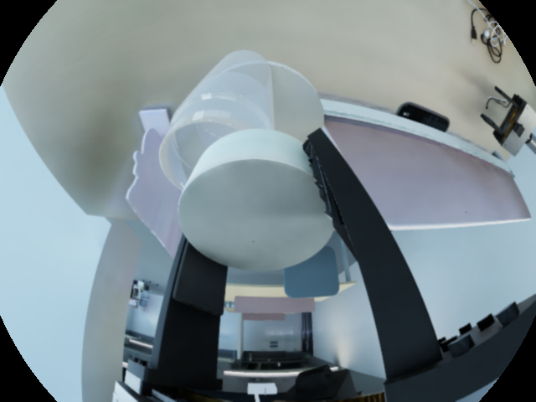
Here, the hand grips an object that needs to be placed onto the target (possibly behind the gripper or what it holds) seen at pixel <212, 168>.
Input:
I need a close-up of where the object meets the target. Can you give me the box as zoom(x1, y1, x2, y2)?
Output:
zoom(100, 0, 410, 310)
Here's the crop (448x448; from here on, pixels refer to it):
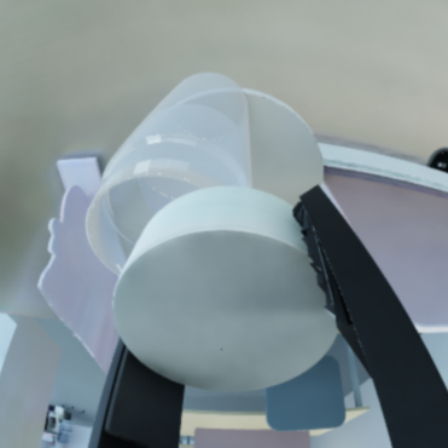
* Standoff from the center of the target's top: 14.3 mm
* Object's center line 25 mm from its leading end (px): [227, 330]
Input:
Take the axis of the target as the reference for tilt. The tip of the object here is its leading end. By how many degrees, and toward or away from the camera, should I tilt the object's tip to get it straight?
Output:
13 degrees, toward the camera.
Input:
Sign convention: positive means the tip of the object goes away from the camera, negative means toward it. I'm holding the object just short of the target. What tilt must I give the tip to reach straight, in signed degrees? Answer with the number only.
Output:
-13
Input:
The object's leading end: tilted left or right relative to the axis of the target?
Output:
Right
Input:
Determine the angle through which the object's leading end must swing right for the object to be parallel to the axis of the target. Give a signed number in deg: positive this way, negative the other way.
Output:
-3
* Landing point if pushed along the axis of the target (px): [230, 249]
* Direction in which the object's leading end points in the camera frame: [-0.01, -0.65, 0.76]
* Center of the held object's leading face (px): [229, 278]
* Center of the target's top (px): [162, 243]
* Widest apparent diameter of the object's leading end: 189 px
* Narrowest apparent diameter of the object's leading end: 154 px
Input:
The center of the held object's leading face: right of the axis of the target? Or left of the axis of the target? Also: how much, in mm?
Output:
Right, 26.9 mm
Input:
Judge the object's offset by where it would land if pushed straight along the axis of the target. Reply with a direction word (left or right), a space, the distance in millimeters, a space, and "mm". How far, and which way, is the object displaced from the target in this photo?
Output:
right 26.9 mm
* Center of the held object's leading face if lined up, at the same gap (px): [155, 272]
